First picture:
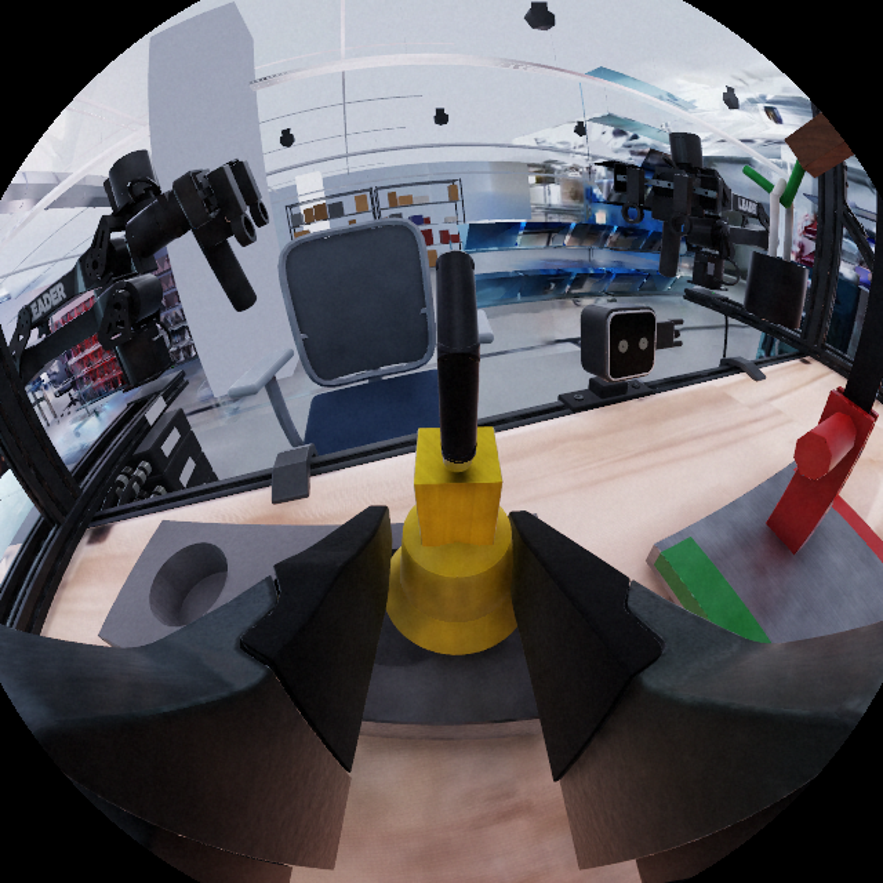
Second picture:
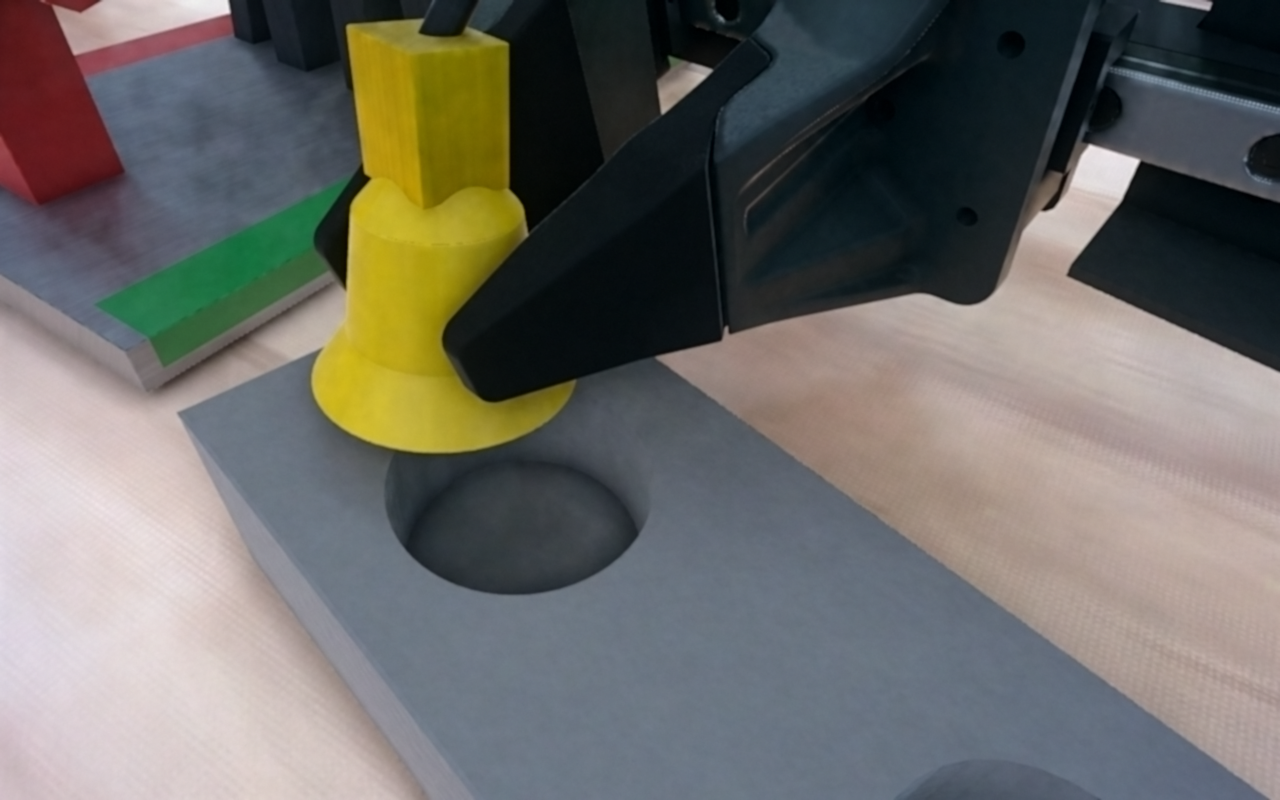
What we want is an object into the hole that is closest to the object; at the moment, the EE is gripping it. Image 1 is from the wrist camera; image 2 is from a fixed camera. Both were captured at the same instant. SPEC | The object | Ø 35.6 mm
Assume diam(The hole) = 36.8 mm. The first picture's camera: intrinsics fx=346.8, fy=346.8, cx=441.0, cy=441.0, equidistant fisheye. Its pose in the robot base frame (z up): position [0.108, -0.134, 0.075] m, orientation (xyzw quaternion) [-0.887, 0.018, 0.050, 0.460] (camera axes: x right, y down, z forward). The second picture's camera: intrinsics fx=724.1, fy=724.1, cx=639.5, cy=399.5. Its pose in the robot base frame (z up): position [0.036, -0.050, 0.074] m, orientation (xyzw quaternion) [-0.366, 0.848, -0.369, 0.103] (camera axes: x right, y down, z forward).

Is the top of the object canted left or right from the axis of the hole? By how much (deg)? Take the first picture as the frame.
right, 3°
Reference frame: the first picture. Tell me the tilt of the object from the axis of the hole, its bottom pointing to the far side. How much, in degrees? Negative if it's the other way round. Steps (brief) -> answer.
Bottom at [456, 584]
50 mm back along its center line: [456, 412]
If it were straight, that would be at [430, 395]
The difference has a component of 21.7 px to the near side
At about 3.76 px/mm, that's 21.7 / 3.76 = 5.8 mm
Its top leans asin(5.8 / 50) = 7° that way, so its bottom points to the far side
=> +7
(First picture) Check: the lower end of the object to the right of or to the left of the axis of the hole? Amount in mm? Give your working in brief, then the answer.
Bottom at [456, 584], hole at [397, 601]
Gap along the axis ≈ 8.9 mm
Pushed straight in, it lands at [459, 601]
Its miss has a component of 59.3 px right
Scale that way ≈ 3.82 px/mm
Offset = 59.3 / 3.82 = 15.5 mm
=> right, 15.5 mm
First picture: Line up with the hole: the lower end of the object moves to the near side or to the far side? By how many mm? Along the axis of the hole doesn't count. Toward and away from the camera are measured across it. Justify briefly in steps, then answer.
The first picture: bottom at [456, 584], hole at [397, 601]
The second picture: bottom at [449, 367], hole at [522, 476]
Let g be the gap along the axis, d the offset away from the first picture's camera, and s the offset to the right in the first picture
s ≈ 15.5 mm
In the first picture it looks -1.6 mm out along the axis: 0.52 g + 0.85 d - 0.14 s = -1.6
In the second picture it looks 15.7 mm out along the axis: 0.63 g - 0.63 d + 0.46 s = 15.7
Solving: g = 8.9 mm, d = -4.7 mm
=> far side, 4.7 mm
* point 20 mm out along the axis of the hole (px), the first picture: [379, 559]
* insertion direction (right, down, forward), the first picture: [0.11, 0.81, 0.57]
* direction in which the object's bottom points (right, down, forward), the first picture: [0.03, 0.76, 0.65]
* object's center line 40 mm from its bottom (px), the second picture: [430, 64]
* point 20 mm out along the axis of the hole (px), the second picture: [519, 371]
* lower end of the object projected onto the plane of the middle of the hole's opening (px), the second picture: [454, 410]
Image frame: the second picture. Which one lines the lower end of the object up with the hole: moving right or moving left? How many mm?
right, 8.8 mm
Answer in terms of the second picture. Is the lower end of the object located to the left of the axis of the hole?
yes
